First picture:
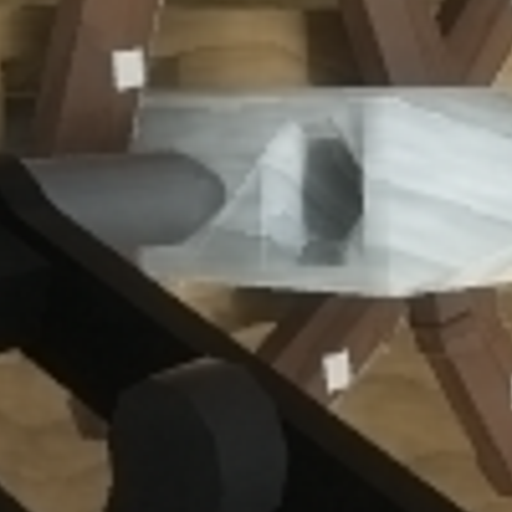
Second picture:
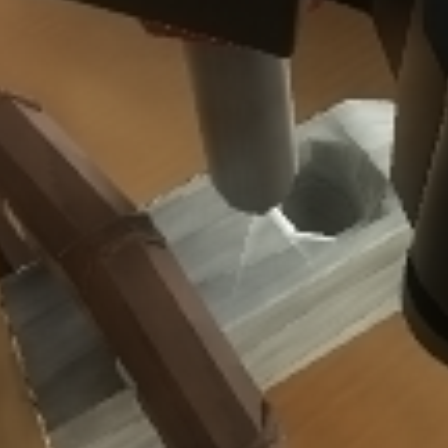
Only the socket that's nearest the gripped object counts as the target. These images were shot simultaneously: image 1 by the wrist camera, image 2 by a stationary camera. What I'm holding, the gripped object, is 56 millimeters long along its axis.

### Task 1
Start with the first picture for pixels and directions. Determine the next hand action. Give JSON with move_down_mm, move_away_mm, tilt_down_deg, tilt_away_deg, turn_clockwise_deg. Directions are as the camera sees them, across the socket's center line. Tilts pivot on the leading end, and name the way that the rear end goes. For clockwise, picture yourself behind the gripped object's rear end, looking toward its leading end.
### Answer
{"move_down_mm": 0.4, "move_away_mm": -5.9, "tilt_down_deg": -1, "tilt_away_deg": -4, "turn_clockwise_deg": 0}
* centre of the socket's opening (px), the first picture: [310, 190]
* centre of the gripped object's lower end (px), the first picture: [216, 192]
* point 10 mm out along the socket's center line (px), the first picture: [200, 199]
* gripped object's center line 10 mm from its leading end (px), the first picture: [95, 203]
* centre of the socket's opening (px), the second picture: [322, 189]
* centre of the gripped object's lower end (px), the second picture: [258, 202]
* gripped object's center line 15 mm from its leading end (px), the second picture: [240, 82]
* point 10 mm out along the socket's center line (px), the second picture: [324, 109]
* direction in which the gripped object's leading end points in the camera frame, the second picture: [-0.06, 0.49, 0.87]
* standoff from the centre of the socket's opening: 3.0 mm
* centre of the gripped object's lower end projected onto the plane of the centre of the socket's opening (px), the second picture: [259, 224]
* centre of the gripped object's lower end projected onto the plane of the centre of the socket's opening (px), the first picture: [248, 189]
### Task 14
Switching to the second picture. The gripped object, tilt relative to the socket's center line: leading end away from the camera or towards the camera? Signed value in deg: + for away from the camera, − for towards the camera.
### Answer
3.3
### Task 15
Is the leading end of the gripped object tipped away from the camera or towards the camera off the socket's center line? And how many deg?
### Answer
away, 3.3 degrees
